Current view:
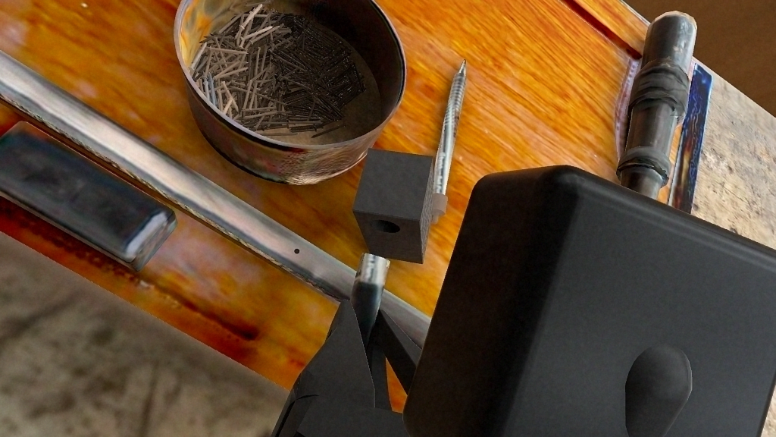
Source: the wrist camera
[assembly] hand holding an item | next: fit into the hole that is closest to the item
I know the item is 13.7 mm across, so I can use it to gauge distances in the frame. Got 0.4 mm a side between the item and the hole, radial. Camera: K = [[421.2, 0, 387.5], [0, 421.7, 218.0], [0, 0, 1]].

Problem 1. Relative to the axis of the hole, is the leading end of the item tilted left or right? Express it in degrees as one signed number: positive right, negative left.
1
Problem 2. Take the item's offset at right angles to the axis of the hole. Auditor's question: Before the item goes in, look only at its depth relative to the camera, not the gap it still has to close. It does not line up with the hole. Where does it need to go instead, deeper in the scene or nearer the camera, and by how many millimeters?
Nearer the camera, 2 mm
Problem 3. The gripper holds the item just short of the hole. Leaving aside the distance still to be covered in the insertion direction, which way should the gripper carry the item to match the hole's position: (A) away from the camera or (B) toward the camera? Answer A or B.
B
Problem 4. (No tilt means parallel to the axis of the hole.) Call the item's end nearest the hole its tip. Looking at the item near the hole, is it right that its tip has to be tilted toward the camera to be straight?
No
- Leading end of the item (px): (376,256)
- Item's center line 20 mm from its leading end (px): (364,301)
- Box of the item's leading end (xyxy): [361, 252, 390, 260]
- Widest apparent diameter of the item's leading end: 29 px
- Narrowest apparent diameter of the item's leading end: 3 px
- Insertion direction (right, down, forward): [0.21, -0.90, 0.38]
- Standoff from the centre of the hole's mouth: 14 mm
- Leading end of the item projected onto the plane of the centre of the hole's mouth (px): (382,227)
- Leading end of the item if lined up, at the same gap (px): (378,255)
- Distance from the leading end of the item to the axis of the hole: 2 mm
